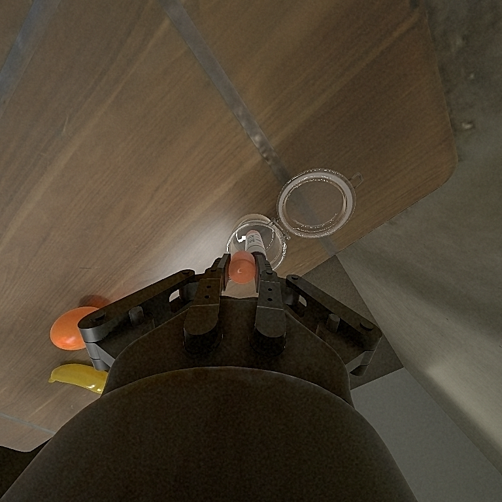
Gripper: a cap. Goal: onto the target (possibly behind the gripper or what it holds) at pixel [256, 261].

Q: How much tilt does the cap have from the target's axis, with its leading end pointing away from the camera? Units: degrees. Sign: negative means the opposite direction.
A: 3
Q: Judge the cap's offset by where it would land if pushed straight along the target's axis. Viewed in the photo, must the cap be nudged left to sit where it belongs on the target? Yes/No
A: No
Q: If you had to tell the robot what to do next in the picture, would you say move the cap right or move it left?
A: I'd say move it right.
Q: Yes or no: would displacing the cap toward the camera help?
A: No
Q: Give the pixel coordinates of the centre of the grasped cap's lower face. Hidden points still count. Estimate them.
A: (242, 262)
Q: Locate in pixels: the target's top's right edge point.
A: (267, 260)
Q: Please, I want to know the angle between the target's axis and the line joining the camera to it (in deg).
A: 26
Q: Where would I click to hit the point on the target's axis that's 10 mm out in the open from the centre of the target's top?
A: (257, 264)
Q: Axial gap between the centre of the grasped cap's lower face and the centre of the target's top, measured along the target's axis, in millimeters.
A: Can't tell exactly from this far: roughly 0 to 13 mm. A closer look would help.
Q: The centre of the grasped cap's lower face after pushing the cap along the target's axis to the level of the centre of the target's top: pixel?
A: (242, 260)
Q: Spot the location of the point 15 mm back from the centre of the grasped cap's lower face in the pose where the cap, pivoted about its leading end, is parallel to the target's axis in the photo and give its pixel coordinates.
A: (242, 268)
